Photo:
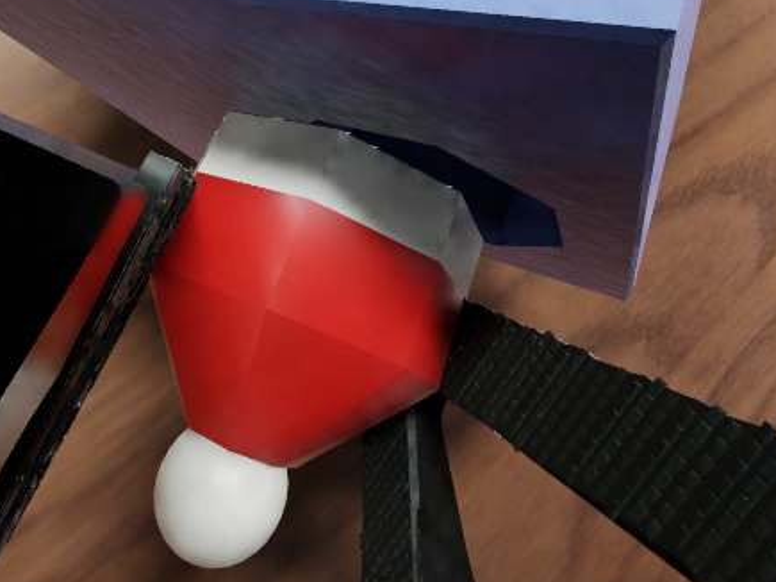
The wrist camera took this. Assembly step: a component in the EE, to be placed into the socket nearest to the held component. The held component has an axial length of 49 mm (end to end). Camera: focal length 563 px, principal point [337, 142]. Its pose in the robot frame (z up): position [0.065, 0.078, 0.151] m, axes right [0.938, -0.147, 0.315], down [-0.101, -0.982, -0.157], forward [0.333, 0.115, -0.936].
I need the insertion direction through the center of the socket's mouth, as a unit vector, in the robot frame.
[0.54, 0.84, 0.00]

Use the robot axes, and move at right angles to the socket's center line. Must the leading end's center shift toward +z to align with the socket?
yes

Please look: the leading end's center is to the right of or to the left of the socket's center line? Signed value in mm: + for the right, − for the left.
-10.9

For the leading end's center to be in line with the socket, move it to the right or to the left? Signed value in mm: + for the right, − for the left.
10.9

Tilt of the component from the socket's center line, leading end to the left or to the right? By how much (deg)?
1° left

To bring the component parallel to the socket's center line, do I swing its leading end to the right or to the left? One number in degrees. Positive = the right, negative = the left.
1

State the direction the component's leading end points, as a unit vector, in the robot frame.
[0.54, 0.84, -0.08]

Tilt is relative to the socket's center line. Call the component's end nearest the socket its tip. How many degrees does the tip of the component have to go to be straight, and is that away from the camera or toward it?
5°, toward the camera

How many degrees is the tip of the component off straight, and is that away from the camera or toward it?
5°, away from the camera

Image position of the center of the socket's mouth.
[419, 191]

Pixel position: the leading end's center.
[342, 187]

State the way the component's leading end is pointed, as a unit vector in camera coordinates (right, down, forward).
[0.36, -0.86, 0.36]

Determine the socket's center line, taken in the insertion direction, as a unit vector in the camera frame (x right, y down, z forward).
[0.38, -0.88, 0.28]

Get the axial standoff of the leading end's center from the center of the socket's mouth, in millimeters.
4.4

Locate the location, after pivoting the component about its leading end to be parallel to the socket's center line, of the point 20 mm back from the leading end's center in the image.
[287, 318]
